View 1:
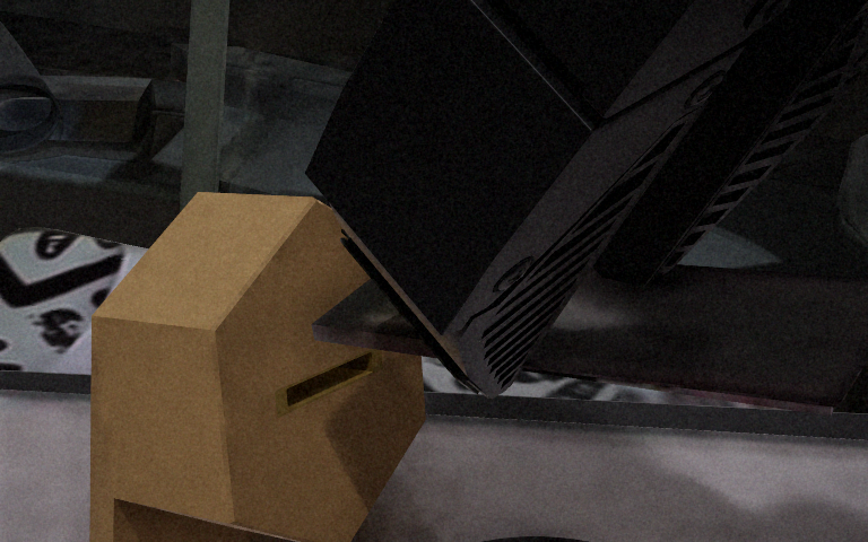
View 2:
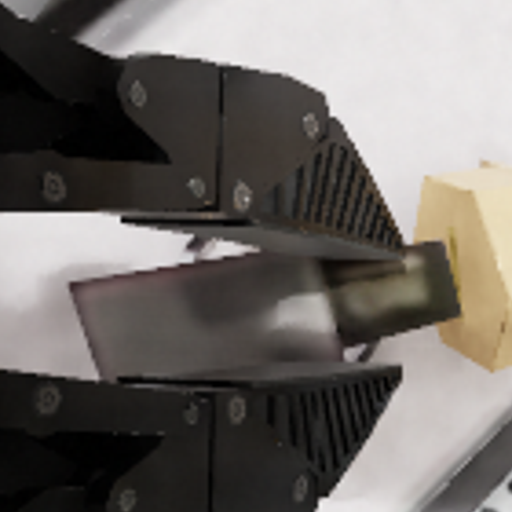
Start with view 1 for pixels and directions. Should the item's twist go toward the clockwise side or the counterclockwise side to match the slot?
clockwise

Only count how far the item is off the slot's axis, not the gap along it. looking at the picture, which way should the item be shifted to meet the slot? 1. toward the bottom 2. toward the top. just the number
1

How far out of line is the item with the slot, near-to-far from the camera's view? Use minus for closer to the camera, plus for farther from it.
-9.1 mm
